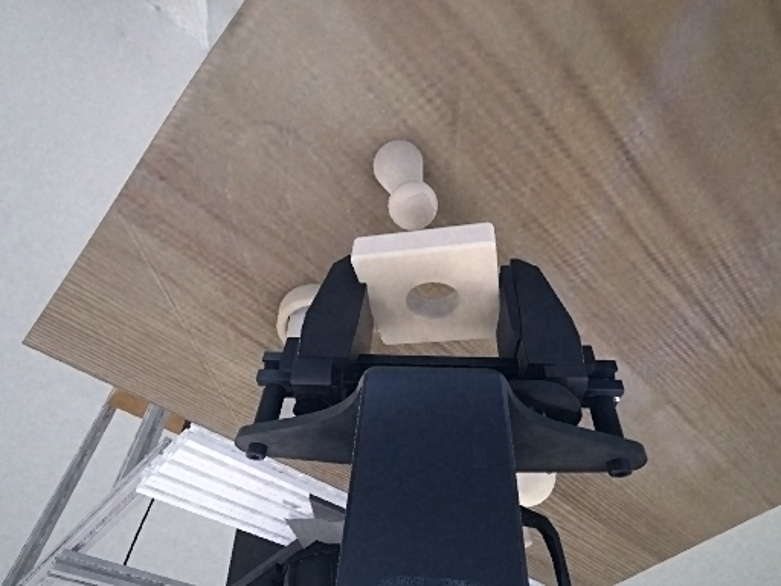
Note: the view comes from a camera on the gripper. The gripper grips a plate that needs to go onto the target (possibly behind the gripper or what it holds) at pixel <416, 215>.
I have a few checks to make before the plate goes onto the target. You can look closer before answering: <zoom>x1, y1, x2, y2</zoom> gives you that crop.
<zoom>310, 190, 550, 430</zoom>
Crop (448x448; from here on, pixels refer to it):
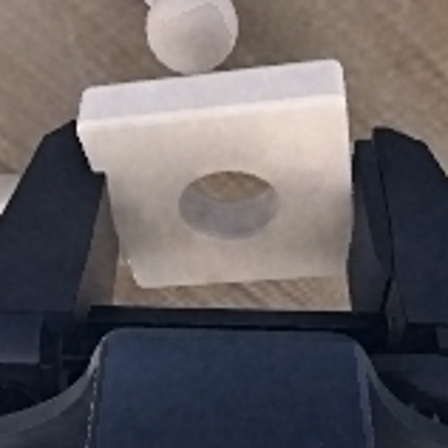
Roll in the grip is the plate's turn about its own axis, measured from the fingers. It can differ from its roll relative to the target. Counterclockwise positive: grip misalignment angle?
+9°
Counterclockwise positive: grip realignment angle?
-9°
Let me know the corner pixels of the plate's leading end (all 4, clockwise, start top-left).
(80, 85), (340, 51), (353, 233), (142, 251)
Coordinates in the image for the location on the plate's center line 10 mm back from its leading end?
(227, 206)
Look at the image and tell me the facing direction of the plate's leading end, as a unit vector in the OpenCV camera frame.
[0.07, -0.74, 0.66]
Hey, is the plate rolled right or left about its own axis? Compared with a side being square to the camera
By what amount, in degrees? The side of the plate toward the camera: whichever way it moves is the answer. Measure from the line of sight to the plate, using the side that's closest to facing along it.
Left, 9°
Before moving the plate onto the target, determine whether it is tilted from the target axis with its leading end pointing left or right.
Right
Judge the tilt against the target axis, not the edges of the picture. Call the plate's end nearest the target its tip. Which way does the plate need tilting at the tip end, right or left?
Left
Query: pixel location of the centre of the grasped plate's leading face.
(227, 165)
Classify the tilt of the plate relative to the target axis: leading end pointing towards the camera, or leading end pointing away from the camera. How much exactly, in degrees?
Towards, 11°
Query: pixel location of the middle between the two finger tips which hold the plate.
(232, 162)
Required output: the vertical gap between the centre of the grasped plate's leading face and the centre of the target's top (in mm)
32 mm
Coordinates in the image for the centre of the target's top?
(198, 45)
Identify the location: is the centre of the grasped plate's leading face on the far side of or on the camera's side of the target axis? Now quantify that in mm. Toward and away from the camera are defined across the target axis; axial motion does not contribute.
Far side, 9 mm
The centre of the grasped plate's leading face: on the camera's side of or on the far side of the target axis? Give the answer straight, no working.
Far side
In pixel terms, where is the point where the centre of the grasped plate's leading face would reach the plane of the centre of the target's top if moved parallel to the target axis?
(201, 86)
